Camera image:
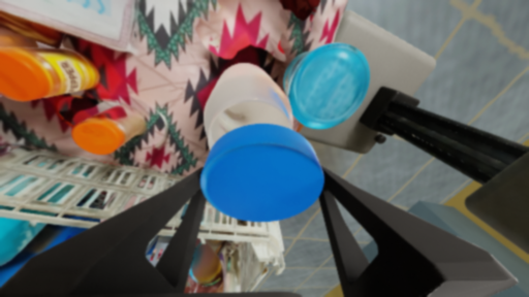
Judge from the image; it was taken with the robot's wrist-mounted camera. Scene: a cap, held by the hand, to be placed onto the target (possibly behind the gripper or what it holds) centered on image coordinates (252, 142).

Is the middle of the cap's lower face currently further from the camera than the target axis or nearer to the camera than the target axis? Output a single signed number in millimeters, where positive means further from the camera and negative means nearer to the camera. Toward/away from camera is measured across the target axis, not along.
7.9

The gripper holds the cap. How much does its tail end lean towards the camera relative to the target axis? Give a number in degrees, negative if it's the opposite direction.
-4

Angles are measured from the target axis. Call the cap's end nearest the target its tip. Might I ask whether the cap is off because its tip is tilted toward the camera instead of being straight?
Yes

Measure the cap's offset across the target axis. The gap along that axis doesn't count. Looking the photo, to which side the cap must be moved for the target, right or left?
Left

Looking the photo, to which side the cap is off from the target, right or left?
Right

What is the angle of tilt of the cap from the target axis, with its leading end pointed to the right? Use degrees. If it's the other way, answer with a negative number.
7

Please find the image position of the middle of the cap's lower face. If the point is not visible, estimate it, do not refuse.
(262, 171)

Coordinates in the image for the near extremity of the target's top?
(244, 100)

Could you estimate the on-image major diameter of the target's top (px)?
87 px

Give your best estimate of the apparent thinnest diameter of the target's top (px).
75 px

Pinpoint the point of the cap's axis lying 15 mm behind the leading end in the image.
(262, 187)

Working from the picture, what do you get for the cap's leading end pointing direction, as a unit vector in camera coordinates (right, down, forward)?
[-0.02, -0.61, 0.79]

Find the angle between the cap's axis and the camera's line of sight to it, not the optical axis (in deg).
45°

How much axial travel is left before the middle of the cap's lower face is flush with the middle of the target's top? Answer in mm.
29.0 mm

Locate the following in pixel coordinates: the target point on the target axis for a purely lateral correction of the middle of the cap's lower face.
(254, 163)

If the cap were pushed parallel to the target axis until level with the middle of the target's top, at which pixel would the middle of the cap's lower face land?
(258, 149)

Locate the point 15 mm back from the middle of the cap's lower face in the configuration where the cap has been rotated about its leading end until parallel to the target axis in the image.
(265, 186)
